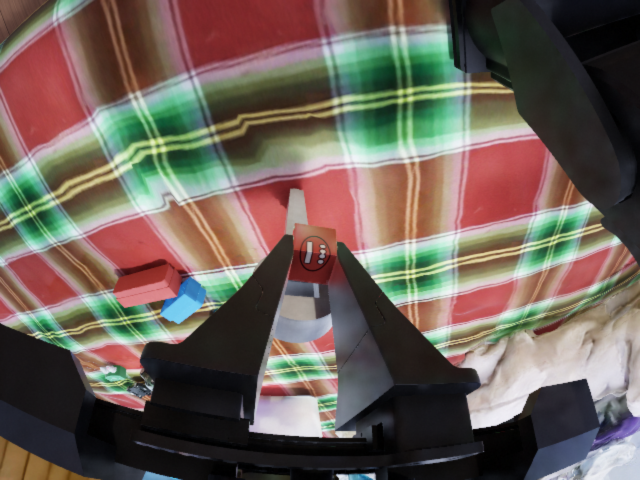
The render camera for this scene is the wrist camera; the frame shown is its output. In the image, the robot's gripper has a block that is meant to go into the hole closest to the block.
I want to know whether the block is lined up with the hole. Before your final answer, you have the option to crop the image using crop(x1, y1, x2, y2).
crop(240, 190, 380, 330)
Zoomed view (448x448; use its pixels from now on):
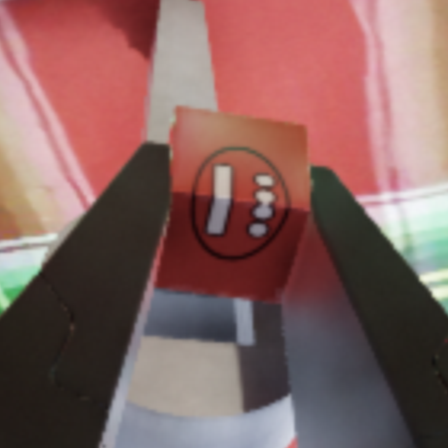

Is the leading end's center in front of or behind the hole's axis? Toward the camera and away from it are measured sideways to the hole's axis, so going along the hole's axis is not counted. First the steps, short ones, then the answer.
Leading end at x=217, y=251, hole at x=189, y=293
Gap along the axis ≈ 14.1 mm
Pushed straight in, it lands at x=200, y=317
Its miss has a component of 21.1 px toward the viewer
Scale that way ≈ 5.1 px/mm
Offset = 21.1 / 5.1 = 4.1 mm
=> in front

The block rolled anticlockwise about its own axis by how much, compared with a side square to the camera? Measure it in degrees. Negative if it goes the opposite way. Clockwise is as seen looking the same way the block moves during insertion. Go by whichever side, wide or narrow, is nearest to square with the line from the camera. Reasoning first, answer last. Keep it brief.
Across its leading end, its midline runs from x=152, y=242 to x=281, y=260
Square to the camera, that would run from x=153, y=235 to x=280, y=267
So it's rolled about 9° anticlockwise
=> +9

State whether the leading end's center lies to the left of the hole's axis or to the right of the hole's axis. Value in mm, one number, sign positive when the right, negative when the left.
+2.4
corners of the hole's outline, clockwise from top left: x=128, y=244, x=246, y=255, x=254, y=345, x=126, y=334
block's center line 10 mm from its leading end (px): x=230, y=197
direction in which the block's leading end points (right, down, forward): [-0.20, 0.75, 0.63]
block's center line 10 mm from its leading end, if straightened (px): x=230, y=198
